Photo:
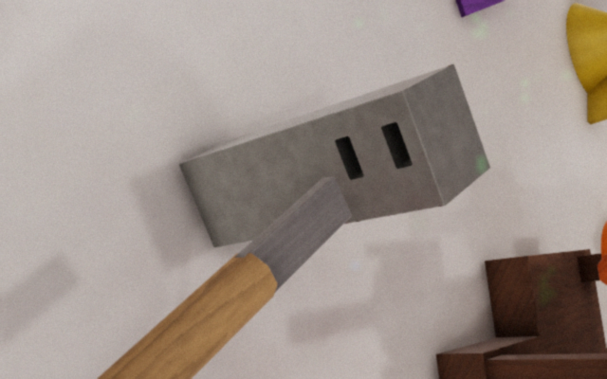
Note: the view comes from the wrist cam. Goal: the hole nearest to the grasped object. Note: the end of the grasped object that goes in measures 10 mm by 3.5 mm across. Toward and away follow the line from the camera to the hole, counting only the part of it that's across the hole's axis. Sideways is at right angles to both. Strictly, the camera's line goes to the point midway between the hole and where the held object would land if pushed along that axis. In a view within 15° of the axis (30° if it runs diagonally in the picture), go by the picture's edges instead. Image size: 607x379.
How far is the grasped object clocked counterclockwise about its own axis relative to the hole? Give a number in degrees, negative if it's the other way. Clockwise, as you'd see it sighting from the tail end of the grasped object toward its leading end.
-5
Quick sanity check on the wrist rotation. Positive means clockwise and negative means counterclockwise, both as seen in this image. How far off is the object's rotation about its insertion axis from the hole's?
5°
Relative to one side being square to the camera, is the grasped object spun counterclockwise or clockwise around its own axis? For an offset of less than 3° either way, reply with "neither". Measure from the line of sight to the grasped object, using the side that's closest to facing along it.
Clockwise
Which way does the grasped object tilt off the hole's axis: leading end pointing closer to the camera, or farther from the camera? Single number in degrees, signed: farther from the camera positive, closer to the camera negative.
-8
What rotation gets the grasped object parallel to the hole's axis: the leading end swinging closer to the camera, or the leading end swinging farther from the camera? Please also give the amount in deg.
Farther, 8°
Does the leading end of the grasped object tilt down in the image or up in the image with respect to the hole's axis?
Up
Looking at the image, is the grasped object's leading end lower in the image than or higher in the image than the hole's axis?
Lower
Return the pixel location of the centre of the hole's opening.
(396, 145)
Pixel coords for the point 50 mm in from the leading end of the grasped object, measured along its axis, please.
(175, 350)
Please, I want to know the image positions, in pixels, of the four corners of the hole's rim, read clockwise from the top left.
(380, 126), (396, 121), (412, 165), (396, 169)
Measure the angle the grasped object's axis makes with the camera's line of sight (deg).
50°
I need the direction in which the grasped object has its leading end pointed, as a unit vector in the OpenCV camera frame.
[0.59, -0.52, 0.62]
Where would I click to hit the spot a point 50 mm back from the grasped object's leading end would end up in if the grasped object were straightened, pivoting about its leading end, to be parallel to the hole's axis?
(168, 307)
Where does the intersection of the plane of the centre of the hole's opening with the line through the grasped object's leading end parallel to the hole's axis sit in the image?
(402, 153)
